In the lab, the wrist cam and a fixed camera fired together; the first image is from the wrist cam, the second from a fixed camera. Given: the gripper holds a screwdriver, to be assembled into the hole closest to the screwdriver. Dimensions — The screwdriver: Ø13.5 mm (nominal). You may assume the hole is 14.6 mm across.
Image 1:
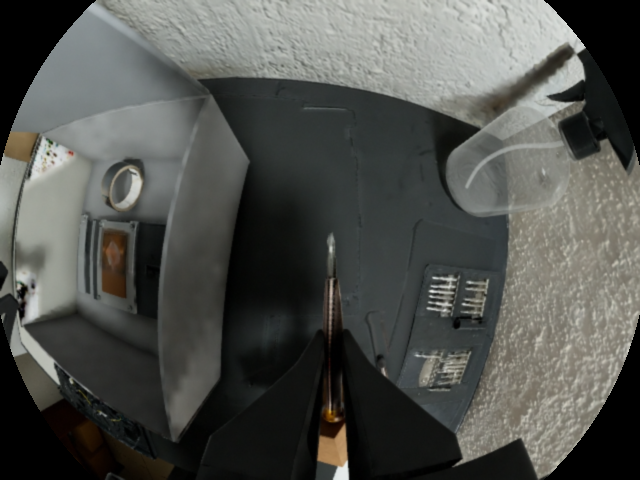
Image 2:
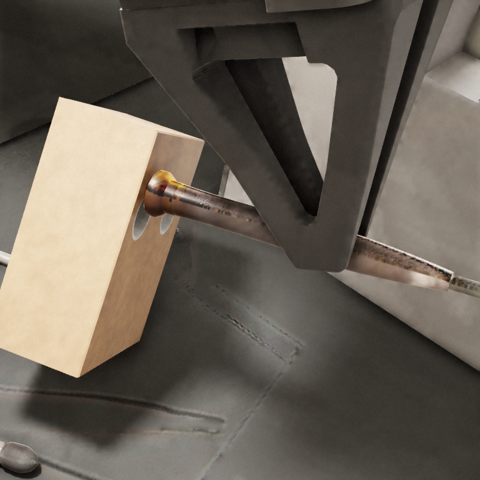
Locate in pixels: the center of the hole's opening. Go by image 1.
(333, 408)
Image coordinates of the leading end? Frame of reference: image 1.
(333, 415)
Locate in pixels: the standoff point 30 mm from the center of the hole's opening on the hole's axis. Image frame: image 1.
(324, 371)
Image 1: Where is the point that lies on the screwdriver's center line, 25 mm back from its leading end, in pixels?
(333, 387)
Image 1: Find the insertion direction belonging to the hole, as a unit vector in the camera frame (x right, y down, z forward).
[0.19, 0.98, -0.05]
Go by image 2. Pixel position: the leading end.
(152, 191)
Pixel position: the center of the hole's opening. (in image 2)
(143, 214)
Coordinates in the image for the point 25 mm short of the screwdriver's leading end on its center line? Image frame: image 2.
(229, 215)
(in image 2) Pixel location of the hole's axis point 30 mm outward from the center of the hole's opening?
(238, 248)
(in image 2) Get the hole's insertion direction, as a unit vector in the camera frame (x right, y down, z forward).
[-0.93, -0.33, 0.15]
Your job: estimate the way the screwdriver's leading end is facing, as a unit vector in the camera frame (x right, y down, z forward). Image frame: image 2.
[-0.89, -0.28, 0.36]
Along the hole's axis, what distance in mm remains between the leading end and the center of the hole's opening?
1.5 mm
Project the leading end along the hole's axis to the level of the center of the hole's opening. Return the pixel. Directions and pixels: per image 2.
(147, 190)
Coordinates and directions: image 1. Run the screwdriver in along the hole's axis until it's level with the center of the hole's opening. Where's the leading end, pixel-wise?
(334, 417)
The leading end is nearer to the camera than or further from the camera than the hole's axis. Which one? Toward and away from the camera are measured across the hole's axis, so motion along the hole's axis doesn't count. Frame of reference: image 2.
Nearer
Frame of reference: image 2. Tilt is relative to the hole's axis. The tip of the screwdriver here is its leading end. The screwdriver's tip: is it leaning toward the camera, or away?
away
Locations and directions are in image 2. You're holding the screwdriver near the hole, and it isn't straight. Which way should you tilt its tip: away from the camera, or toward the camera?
toward
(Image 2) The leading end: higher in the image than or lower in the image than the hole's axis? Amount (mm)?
7.1 mm higher
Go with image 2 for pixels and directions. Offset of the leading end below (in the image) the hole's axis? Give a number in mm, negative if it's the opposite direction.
-7.1
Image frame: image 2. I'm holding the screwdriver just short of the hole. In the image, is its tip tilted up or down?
Down
